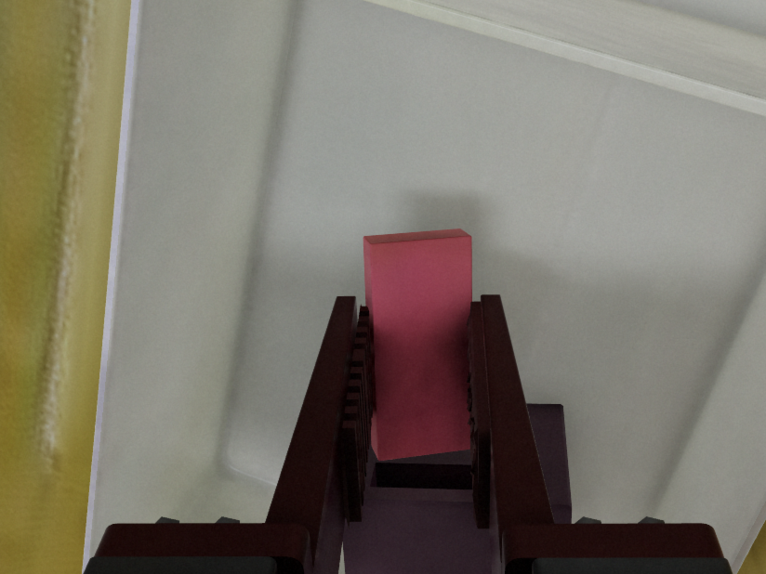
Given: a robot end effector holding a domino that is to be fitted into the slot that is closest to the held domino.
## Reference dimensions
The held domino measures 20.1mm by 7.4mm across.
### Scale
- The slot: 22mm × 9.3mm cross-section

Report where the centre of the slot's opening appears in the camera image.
(423, 475)

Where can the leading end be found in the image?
(421, 448)

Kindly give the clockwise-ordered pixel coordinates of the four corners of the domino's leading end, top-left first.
(371, 446), (463, 435), (473, 449), (378, 461)

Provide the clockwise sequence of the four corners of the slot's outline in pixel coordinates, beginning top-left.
(375, 462), (475, 465), (473, 489), (369, 486)

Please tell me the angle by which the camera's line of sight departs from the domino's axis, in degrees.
65°

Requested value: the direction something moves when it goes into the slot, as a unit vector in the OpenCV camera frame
[0.04, 0.91, 0.41]

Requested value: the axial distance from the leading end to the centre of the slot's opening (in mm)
8.9 mm

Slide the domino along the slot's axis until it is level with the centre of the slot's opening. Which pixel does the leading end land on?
(423, 483)

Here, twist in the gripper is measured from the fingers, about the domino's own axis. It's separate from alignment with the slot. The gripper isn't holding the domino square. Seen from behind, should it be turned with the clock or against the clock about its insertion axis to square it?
It should be turned with the clock.

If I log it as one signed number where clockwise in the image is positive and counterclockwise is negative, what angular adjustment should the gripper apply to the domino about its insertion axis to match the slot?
20°

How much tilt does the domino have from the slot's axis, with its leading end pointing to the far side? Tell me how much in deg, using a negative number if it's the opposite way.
-7

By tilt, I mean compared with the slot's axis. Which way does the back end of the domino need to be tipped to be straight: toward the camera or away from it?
The back end needs to be tipped toward the camera.

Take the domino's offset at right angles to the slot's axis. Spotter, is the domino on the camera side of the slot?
Yes

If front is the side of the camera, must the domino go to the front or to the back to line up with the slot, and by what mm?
To the back, 3.0 mm.
